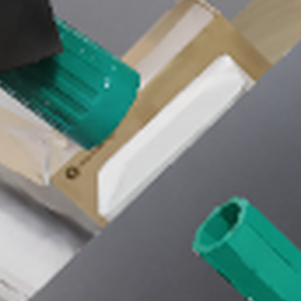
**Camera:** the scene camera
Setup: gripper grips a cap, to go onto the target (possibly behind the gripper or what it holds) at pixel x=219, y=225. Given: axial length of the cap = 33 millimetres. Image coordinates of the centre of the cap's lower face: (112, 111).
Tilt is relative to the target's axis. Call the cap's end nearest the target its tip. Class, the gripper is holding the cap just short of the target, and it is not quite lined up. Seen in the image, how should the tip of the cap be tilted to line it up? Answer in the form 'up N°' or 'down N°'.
down 8°
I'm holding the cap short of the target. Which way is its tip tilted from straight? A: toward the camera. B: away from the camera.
B
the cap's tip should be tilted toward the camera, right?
yes
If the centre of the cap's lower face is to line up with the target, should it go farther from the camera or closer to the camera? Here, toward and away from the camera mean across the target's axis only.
closer
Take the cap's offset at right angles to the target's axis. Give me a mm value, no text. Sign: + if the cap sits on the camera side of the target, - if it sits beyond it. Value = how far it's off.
-8.8
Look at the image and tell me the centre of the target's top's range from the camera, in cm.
14.6 cm
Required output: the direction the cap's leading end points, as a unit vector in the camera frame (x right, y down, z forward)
[0.80, 0.56, 0.22]
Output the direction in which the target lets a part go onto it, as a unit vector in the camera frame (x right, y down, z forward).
[0.72, 0.68, 0.17]
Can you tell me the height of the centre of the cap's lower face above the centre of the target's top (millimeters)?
26.0 mm
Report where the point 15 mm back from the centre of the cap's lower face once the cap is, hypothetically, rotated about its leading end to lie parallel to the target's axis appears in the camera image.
(52, 54)
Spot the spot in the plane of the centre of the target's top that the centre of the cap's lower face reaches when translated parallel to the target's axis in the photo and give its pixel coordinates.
(211, 205)
